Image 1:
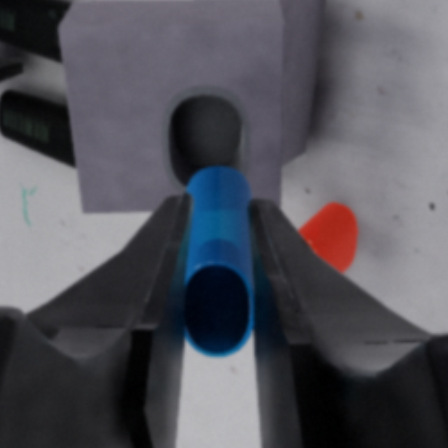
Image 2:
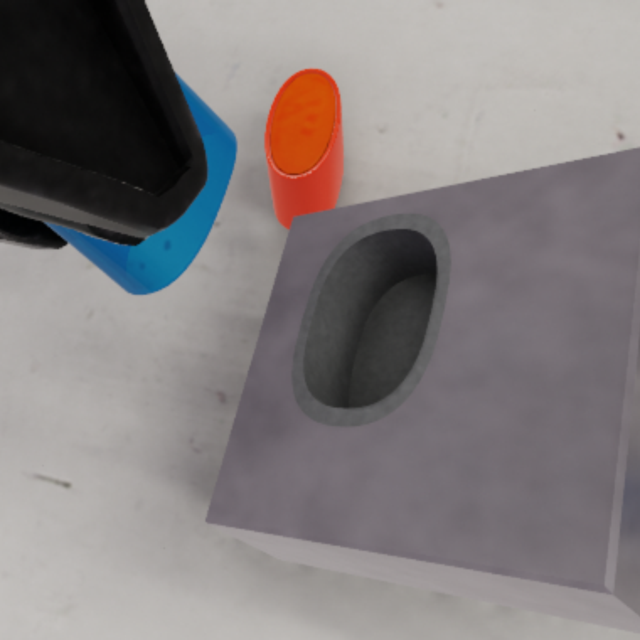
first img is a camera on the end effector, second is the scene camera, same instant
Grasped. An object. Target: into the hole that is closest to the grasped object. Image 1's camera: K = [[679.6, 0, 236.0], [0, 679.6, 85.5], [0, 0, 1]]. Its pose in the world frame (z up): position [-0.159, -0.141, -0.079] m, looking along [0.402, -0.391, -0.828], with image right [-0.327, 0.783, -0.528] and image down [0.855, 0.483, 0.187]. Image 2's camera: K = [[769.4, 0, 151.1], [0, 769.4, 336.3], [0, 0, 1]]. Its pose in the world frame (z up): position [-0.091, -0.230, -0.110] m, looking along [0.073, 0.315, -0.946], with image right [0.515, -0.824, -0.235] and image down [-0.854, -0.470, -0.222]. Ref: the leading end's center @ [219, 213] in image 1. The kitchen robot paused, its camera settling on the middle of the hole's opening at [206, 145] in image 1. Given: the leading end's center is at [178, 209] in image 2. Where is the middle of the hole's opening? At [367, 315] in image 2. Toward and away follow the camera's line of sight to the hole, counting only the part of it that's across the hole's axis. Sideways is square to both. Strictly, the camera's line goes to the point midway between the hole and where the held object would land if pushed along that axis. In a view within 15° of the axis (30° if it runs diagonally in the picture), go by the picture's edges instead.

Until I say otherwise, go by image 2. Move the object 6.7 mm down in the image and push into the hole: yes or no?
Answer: No. That move goes the wrong way. Tilt the object's tail end 2° down in the image, pivoting on its leading end. Shift the object 6.7 mm up in the image. Then guide it straight in.
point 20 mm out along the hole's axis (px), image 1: [205, 183]
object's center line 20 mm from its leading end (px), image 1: [217, 273]
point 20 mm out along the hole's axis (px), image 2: [299, 251]
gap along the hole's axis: 40.8 mm
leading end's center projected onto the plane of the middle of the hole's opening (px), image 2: [340, 346]
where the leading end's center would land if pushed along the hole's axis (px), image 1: [218, 128]
